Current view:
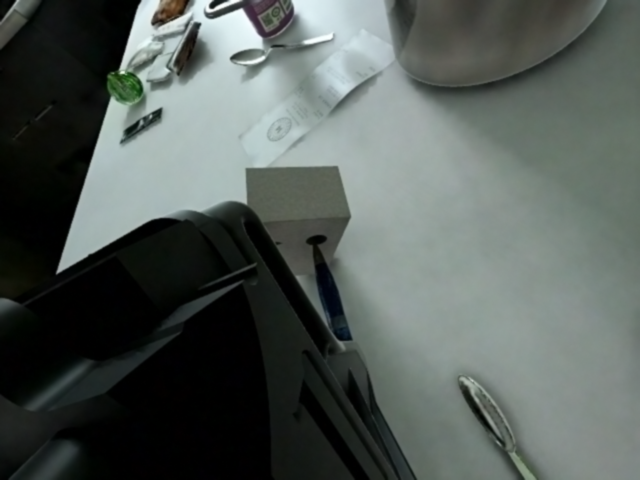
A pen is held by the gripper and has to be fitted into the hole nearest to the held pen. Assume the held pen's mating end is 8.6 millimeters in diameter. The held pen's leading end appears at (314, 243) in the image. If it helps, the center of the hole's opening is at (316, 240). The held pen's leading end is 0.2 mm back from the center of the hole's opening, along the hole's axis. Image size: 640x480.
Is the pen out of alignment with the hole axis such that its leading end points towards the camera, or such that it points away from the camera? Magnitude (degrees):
4 deg towards

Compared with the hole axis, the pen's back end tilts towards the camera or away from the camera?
Away

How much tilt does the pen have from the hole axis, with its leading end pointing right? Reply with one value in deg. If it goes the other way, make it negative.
-6

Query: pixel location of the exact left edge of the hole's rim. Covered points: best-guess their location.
(306, 242)

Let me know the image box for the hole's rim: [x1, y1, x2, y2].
[305, 235, 327, 245]

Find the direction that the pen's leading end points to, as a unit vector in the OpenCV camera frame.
[-0.27, -0.89, 0.38]

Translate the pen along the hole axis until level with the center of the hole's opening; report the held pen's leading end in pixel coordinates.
(314, 243)
